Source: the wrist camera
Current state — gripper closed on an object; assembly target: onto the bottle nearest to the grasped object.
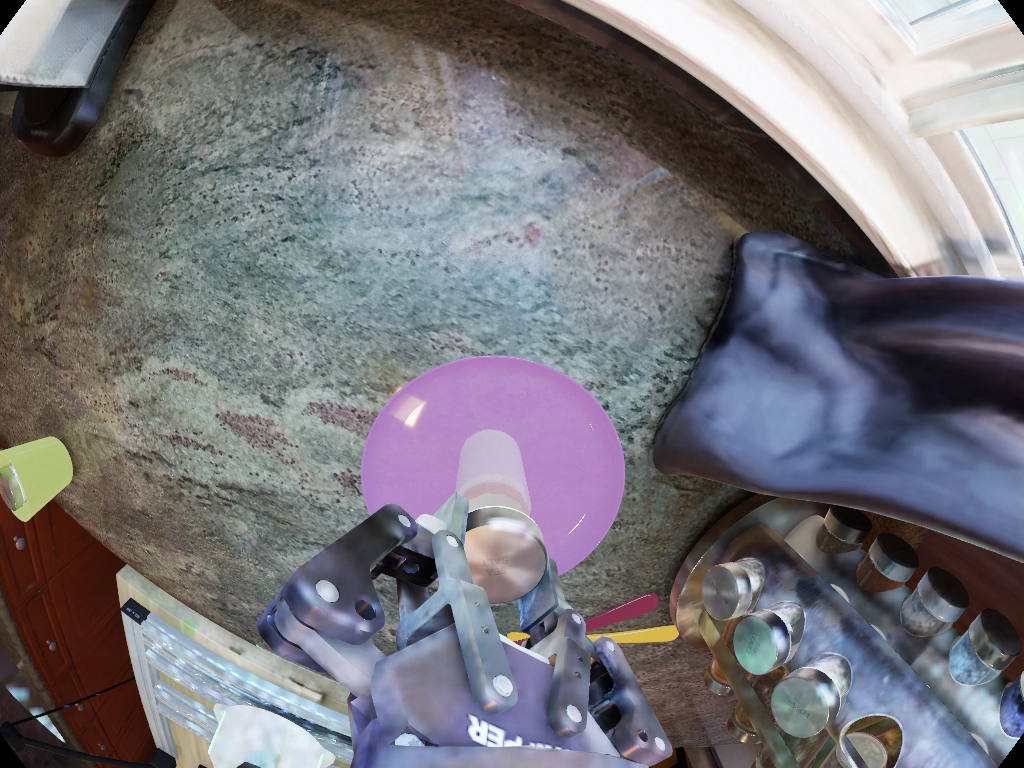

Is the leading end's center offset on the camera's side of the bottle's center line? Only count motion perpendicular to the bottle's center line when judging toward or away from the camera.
Yes
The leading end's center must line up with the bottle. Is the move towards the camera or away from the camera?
Away
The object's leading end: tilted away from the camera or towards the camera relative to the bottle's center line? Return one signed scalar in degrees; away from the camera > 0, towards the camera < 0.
1
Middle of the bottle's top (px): [492, 522]
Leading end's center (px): [494, 548]
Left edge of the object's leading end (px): [444, 549]
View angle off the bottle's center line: 32°
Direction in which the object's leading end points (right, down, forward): [-0.08, -0.21, 0.97]
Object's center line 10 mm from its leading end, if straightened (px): [494, 561]
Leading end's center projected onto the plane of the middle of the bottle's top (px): [492, 512]
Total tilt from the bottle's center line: 2°
